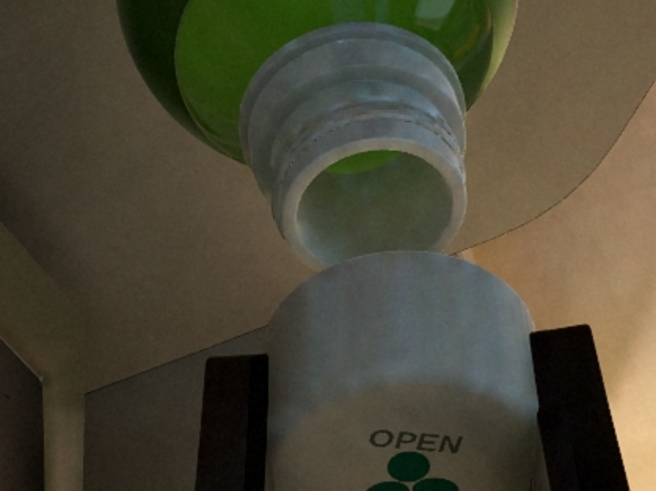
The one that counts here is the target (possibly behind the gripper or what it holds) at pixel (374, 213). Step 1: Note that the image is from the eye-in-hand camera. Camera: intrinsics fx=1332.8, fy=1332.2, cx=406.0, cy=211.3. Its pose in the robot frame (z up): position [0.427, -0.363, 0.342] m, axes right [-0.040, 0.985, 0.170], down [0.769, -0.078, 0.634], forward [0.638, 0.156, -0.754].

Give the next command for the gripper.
Swing the held cap's rear end 7° right, pivoting on its leading end. Move the held cap 0.7 mm right and 7.8 mm farther from the camera. Then guide it straight on.

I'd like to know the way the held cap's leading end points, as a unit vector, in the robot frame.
[-0.04, 0.11, -0.99]

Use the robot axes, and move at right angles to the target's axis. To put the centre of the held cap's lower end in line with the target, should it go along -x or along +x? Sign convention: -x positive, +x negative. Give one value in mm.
-7.5

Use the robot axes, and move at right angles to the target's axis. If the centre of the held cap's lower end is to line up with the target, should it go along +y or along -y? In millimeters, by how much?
2.3 mm +y

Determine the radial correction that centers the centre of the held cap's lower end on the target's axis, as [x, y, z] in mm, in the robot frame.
[7.5, 2.3, 0.0]
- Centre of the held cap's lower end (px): [399, 343]
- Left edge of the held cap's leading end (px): [265, 363]
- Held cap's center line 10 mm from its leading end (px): [404, 414]
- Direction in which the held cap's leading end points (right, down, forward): [-0.06, -0.67, 0.74]
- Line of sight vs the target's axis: 41°
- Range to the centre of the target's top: 17.5 cm

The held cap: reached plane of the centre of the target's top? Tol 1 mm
No
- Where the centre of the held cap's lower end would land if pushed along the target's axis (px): [358, 170]
